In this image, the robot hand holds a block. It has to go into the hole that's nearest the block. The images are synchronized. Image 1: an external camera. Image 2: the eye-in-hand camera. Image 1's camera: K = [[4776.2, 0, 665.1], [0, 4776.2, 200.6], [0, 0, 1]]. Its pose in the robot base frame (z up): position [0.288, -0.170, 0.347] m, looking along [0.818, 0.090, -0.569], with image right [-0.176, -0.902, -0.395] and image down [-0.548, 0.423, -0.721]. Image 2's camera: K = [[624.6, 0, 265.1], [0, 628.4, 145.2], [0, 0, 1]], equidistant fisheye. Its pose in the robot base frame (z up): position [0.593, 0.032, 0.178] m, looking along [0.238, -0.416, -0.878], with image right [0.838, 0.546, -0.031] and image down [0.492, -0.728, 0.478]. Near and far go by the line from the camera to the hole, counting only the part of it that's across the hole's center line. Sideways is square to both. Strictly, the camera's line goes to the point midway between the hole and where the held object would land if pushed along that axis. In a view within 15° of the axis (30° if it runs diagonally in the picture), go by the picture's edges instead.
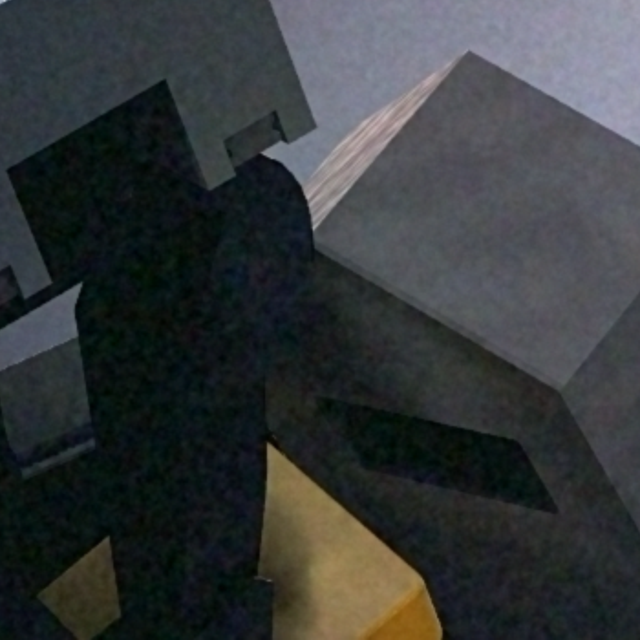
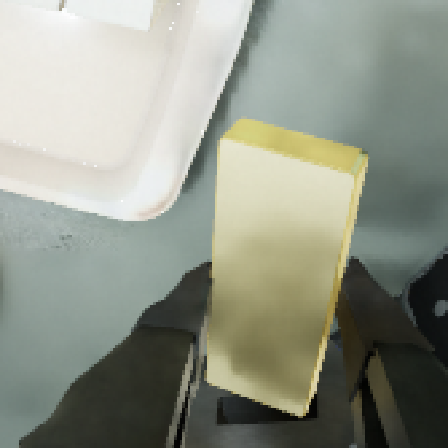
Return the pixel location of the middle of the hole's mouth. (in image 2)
(266, 408)

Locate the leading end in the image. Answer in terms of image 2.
(260, 387)

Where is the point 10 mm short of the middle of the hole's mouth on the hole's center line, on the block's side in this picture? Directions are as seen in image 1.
(376, 524)

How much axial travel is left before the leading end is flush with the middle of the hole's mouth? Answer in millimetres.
12.9 mm

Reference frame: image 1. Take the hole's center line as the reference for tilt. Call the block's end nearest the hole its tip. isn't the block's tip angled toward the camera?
yes

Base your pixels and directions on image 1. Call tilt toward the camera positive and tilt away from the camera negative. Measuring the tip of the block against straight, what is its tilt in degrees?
+10°

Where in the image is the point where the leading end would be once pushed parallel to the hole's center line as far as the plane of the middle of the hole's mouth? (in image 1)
(421, 435)

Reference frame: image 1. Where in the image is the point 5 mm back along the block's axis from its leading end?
(309, 559)

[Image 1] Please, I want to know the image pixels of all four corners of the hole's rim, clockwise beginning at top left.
(310, 393), (518, 440), (562, 515), (355, 466)

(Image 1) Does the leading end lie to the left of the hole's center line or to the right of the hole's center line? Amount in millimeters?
2.2 mm left

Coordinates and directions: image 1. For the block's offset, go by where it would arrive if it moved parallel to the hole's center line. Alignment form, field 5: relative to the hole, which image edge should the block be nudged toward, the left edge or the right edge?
Right edge

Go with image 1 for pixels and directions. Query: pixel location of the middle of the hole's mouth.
(434, 454)

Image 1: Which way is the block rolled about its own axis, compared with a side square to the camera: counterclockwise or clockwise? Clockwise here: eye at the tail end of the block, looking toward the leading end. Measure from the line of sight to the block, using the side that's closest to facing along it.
Counterclockwise

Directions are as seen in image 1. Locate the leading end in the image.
(346, 527)

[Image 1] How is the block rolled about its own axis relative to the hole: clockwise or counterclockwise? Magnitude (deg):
19° clockwise

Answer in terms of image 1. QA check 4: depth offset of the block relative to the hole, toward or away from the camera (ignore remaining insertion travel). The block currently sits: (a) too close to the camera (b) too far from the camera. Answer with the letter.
a

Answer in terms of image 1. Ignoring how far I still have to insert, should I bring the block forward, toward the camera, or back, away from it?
I should bring it back.

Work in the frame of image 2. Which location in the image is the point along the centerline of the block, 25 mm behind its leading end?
(269, 326)

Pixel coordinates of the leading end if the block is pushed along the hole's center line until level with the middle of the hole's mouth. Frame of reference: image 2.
(267, 415)
